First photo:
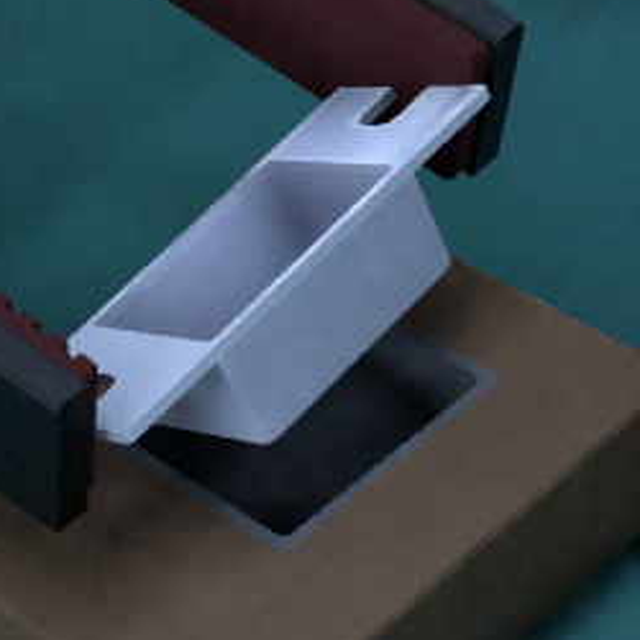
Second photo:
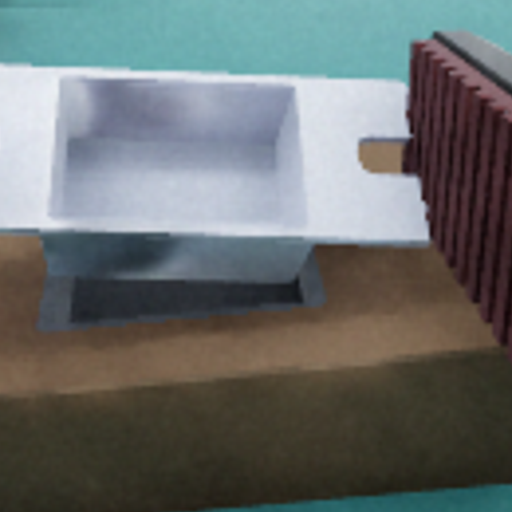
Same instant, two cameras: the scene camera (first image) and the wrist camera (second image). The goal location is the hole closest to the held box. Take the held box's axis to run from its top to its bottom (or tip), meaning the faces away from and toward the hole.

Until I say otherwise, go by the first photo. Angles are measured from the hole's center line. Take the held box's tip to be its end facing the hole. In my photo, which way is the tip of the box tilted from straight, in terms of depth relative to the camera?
Toward the camera
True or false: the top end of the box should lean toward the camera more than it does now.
True
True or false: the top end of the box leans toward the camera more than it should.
False
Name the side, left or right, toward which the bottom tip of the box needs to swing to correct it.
left
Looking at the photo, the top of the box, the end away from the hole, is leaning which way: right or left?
left
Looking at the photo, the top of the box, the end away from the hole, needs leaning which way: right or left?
right
